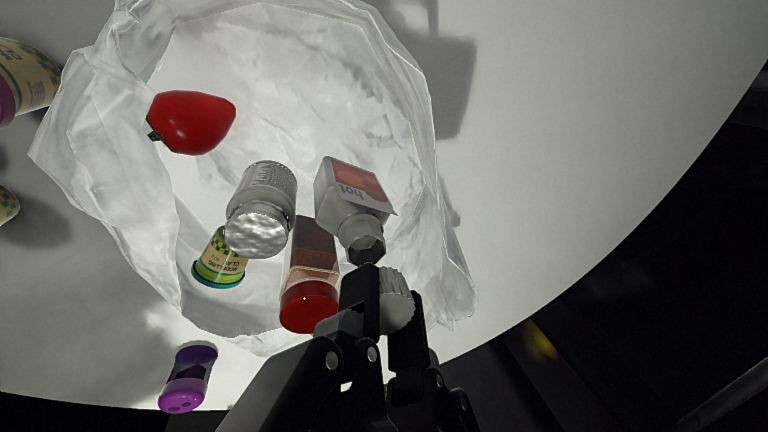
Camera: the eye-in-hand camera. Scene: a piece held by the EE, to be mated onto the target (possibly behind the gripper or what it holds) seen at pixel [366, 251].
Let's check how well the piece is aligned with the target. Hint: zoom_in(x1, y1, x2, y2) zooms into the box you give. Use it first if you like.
zoom_in(280, 200, 410, 330)
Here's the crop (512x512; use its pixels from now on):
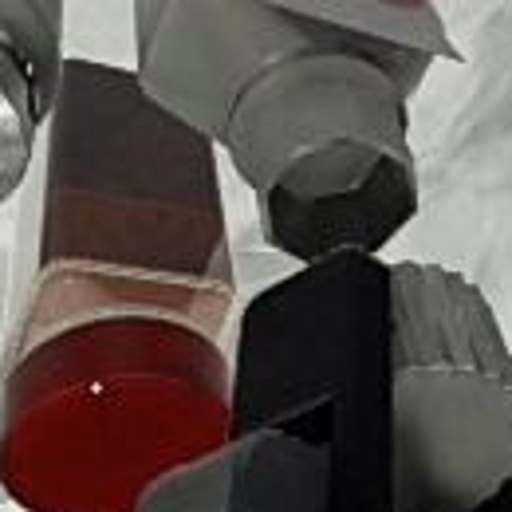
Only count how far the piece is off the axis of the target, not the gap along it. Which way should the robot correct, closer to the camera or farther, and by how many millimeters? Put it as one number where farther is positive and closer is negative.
-5 mm
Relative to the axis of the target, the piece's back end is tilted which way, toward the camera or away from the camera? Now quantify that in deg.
Toward, 2°
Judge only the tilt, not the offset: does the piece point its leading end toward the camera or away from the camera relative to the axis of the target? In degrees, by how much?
Away, 2°
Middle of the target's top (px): (340, 202)
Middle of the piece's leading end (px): (382, 348)
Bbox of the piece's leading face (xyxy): [266, 259, 493, 429]
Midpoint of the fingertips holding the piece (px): (404, 331)
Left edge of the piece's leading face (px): (270, 385)
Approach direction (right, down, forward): [-0.25, -0.53, 0.81]
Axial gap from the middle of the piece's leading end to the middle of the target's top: 27 mm
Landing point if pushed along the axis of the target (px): (345, 225)
